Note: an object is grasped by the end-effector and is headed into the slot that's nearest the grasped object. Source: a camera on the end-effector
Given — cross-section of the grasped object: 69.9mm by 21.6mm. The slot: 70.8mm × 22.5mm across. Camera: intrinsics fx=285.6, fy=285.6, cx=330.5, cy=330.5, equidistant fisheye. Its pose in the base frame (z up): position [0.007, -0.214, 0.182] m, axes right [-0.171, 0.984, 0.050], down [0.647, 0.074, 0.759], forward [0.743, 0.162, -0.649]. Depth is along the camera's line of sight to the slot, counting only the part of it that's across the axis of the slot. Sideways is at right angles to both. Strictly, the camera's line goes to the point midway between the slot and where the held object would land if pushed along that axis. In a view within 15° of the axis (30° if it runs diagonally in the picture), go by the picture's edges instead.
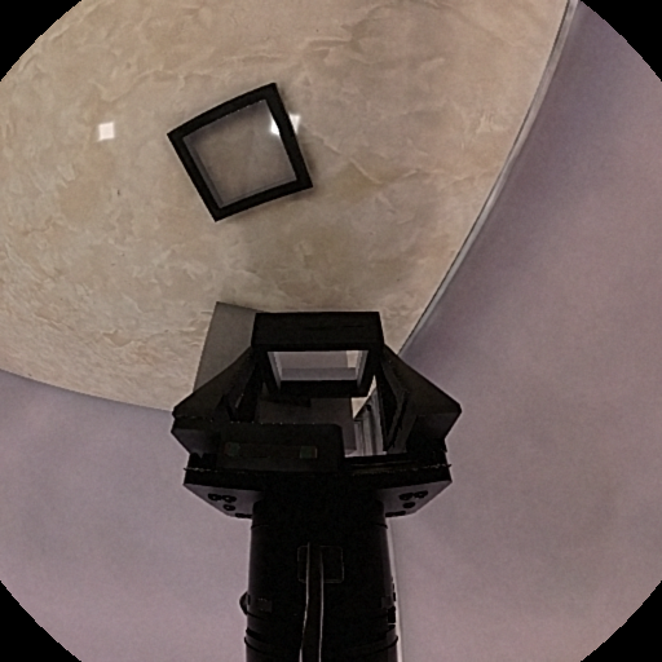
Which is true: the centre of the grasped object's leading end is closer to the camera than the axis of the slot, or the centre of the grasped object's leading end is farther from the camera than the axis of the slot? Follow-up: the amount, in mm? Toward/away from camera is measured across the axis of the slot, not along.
13.4 mm farther
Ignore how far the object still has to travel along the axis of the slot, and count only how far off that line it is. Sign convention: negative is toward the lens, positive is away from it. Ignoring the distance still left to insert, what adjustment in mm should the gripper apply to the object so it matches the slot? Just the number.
-13.4
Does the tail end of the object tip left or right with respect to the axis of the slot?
Left
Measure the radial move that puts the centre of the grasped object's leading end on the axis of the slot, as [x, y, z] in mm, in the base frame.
[-6.4, -32.5, 0.1]
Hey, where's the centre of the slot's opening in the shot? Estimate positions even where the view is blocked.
(270,388)
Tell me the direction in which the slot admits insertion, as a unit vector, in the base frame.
[0.98, -0.19, 0.00]
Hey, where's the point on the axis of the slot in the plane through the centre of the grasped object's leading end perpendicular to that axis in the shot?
(274,378)
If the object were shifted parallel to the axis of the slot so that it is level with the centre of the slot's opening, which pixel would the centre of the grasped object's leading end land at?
(312,394)
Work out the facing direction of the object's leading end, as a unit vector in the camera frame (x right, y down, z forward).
[-0.02, 0.61, 0.79]
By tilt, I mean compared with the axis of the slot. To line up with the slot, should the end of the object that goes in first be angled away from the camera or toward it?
toward
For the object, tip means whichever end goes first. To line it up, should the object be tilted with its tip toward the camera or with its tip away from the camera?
Tilt it 11° with its tip toward the camera.
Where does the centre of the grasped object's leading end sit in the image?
(318,385)
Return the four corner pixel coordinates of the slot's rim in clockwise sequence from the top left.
(226,367), (315,382), (315,408), (221,393)
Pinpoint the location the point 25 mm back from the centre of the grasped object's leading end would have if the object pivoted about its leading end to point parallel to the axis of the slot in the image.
(331,367)
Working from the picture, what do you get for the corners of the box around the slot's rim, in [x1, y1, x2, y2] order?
[221, 367, 315, 408]
